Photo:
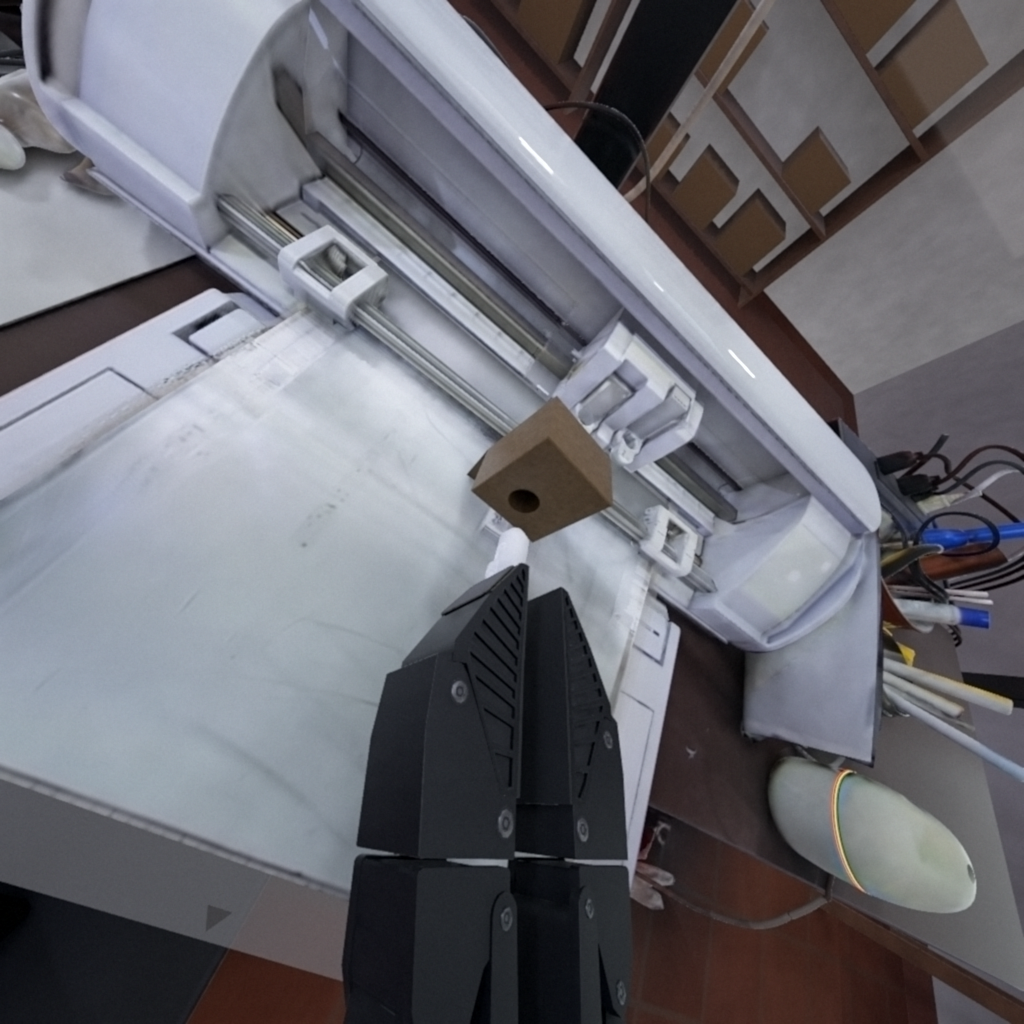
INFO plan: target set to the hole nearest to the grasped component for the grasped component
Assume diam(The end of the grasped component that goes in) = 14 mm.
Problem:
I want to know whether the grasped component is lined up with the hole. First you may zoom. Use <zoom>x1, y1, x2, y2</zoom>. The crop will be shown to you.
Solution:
<zoom>460, 450, 590, 580</zoom>
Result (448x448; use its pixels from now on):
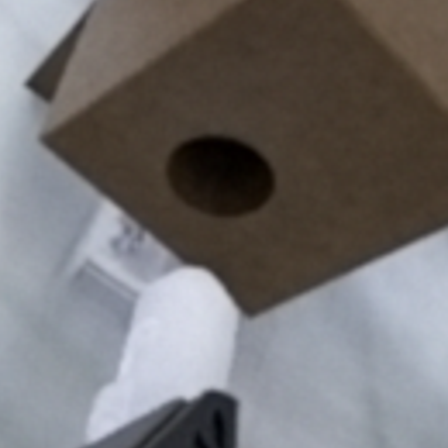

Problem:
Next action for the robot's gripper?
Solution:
Tilt the grasped component's back end 8° toward the camera, pivoting on its leading end. Move the grasped component 6.3 mm toward the camera. Then push it straight in.

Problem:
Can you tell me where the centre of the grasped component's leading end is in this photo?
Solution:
(194, 279)

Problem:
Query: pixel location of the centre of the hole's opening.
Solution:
(219, 177)

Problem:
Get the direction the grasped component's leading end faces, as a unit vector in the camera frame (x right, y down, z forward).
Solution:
[0.19, -0.79, 0.59]

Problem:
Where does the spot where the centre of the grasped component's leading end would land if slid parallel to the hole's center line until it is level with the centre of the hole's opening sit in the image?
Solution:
(212, 206)

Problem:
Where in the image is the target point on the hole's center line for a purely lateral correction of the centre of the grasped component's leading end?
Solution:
(202, 250)
